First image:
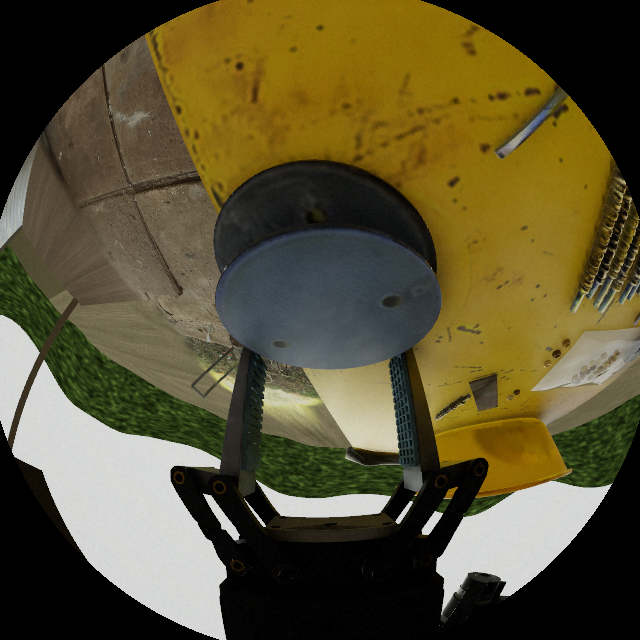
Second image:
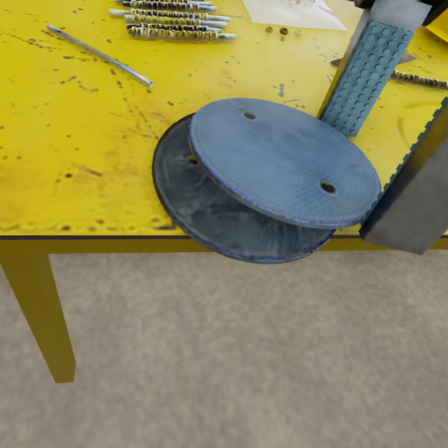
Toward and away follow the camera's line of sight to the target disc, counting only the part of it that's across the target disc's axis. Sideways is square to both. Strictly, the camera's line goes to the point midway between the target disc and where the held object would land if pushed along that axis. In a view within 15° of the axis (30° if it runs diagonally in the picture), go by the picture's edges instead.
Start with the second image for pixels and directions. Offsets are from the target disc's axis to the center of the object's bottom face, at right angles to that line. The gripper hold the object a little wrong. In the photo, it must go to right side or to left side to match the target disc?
Left side
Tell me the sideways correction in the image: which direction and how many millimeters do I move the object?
Left, 11 mm
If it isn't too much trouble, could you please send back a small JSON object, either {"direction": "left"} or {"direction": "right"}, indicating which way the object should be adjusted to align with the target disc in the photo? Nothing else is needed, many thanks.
{"direction": "left"}
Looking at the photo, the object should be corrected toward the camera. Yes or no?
Yes
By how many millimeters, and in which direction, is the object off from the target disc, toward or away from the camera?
10 mm away from the camera
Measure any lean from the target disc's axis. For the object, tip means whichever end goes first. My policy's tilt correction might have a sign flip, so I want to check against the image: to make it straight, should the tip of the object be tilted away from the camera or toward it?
The tip should be tilted away from the camera.
